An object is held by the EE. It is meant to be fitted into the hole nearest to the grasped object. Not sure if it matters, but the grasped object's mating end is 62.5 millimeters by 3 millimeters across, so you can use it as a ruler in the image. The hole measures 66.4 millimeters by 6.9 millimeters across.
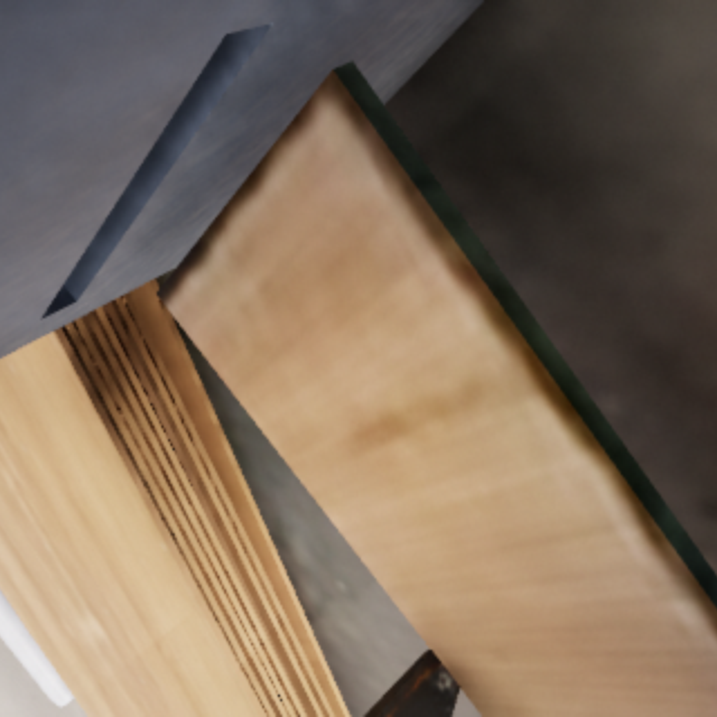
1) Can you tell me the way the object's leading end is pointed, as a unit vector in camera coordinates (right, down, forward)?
[-0.58, -0.80, -0.12]
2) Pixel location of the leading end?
(230, 204)
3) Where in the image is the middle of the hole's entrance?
(131, 203)
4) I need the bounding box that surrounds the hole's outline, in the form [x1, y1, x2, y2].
[39, 23, 273, 320]
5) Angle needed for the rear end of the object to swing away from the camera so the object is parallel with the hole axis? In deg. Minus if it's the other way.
-0.9
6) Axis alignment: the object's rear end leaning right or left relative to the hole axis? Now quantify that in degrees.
0.7 degrees left
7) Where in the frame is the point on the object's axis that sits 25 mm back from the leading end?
(343, 357)
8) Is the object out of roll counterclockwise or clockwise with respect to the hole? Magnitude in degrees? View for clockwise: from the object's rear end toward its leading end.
8.1 degrees counterclockwise
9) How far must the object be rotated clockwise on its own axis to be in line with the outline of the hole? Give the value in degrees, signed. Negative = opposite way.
8.1
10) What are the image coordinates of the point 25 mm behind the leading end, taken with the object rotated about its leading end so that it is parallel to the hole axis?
(345, 355)
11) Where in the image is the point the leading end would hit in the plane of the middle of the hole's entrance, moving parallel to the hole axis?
(195, 158)
